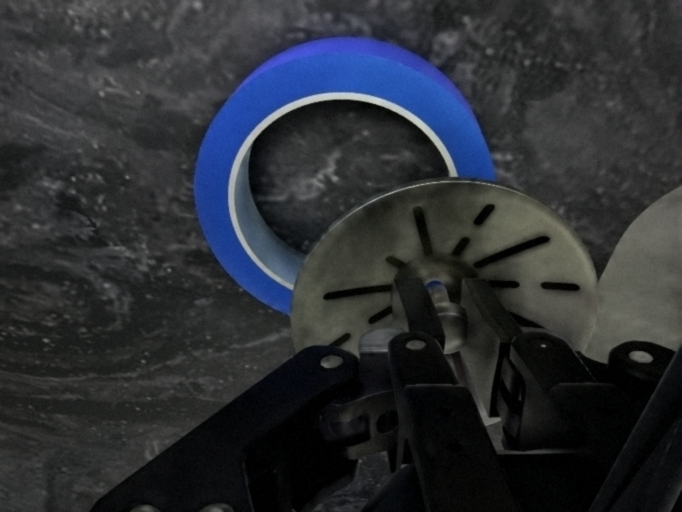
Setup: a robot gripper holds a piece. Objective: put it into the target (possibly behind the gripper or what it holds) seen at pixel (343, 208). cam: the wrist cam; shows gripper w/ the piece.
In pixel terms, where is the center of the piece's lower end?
(433, 288)
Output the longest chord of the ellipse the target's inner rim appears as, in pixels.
221 px
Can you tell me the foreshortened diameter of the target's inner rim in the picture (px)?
197 px
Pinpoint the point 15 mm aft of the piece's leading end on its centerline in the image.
(440, 316)
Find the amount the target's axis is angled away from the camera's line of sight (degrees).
27°
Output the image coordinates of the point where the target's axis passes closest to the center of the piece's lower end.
(337, 259)
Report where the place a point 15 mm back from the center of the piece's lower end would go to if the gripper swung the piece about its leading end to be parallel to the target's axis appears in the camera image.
(437, 318)
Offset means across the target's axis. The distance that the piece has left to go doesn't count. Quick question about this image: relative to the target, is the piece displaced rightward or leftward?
It's displaced rightward.
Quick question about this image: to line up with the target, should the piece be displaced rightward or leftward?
It should be displaced leftward.
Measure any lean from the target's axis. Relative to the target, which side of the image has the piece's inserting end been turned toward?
Left
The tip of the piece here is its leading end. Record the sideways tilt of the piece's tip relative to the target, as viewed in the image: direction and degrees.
Left, 3°
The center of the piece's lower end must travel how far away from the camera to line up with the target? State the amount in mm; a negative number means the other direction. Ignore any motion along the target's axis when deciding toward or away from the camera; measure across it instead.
-10.6
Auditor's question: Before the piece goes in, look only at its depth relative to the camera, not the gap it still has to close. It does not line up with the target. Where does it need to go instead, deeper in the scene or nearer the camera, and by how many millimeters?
Nearer the camera, 10.6 mm
